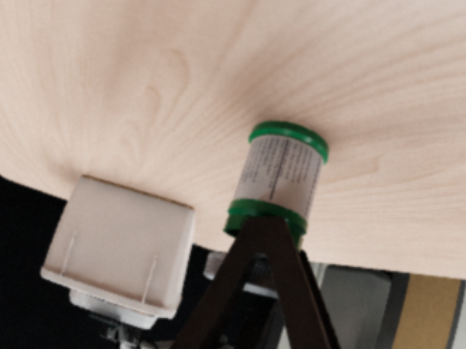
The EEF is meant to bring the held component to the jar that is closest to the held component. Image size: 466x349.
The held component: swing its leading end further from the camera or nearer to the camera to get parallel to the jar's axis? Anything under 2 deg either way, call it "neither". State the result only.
Nearer

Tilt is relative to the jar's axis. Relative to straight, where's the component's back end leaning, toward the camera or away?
It's leaning toward the camera.

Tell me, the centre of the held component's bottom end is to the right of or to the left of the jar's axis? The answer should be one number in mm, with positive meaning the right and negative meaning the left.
0.6

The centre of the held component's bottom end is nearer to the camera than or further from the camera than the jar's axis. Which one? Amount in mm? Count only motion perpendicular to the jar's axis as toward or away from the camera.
Hard to tell from this view: probably between 11.0 mm nearer and 6.0 mm further. I'd look again from closer, or from another side.

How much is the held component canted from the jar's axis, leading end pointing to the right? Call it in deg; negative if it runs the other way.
-1

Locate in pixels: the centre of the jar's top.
(261,241)

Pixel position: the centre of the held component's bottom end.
(255,267)

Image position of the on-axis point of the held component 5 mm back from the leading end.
(252,278)

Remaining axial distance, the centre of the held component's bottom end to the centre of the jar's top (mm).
11.9 mm

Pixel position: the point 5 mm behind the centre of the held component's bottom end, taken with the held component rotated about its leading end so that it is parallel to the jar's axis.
(252,278)

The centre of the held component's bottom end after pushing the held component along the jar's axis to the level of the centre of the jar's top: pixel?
(262,241)

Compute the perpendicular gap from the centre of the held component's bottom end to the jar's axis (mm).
2.8 mm
